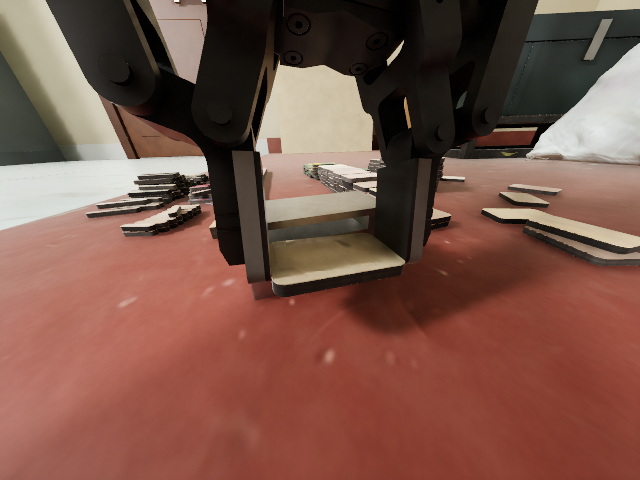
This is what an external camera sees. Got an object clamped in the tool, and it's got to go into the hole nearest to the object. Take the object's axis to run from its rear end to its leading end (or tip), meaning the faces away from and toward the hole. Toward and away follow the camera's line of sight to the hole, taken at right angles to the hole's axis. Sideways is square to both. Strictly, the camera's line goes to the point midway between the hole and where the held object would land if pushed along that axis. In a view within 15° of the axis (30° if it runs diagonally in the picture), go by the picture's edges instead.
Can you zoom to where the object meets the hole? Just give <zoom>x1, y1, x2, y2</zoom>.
<zoom>190, 140, 400, 350</zoom>
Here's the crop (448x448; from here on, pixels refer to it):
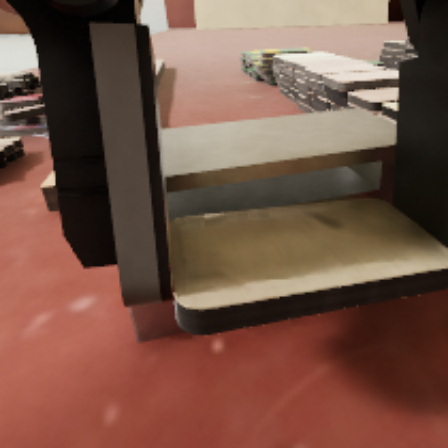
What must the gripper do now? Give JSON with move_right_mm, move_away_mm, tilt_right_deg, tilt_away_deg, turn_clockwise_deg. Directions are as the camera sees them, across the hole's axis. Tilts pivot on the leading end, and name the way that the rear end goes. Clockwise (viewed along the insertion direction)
{"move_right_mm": 2.6, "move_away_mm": -3.9, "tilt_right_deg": 0, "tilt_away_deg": 0, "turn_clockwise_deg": -4}
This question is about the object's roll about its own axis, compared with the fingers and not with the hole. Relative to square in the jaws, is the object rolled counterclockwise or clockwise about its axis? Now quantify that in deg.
Counterclockwise, 0.3 deg
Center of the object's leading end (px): (280, 216)
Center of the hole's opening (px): (277, 192)
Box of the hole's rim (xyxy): [153, 160, 382, 227]
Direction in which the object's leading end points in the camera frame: [-0.31, -0.43, 0.85]
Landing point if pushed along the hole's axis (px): (277, 211)
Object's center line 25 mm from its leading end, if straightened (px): (330, 285)
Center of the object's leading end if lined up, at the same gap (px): (280, 196)
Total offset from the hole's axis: 5 mm
